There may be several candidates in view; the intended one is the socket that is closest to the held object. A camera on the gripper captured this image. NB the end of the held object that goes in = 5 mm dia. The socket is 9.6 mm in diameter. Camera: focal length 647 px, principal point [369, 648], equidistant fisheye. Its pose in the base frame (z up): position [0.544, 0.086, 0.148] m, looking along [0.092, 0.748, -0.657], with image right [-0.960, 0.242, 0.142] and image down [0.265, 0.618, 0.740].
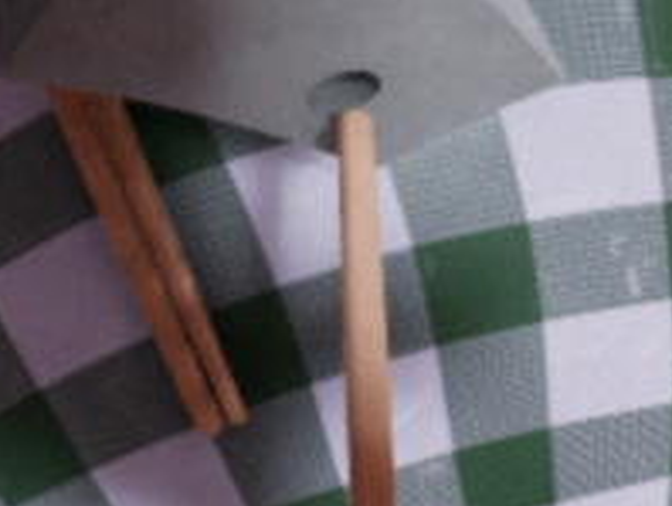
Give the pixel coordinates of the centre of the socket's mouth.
[343, 92]
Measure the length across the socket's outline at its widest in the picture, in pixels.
77 px
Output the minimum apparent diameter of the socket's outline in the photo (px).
38 px
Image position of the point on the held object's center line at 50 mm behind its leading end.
[371, 486]
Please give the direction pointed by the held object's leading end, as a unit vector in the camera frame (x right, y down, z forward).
[-0.04, -0.93, -0.35]
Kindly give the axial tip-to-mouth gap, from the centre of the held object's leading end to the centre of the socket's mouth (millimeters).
2 mm
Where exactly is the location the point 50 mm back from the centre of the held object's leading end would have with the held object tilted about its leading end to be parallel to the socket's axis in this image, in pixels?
[471, 473]
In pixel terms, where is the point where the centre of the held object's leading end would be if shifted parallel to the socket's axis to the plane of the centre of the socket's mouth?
[348, 99]
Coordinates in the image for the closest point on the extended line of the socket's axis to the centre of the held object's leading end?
[348, 106]
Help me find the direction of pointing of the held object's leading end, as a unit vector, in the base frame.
[-0.24, -0.85, -0.47]
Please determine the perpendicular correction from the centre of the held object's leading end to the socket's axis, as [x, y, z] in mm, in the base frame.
[0.6, -1.1, 1.6]
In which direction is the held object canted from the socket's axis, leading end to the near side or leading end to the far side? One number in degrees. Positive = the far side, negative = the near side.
-4.1
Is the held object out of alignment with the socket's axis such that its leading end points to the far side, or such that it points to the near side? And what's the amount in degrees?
Near side, 4.1°
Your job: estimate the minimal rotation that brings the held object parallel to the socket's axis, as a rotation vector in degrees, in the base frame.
[6, -8, 11]
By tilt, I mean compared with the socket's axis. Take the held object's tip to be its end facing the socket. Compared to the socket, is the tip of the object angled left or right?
Right.
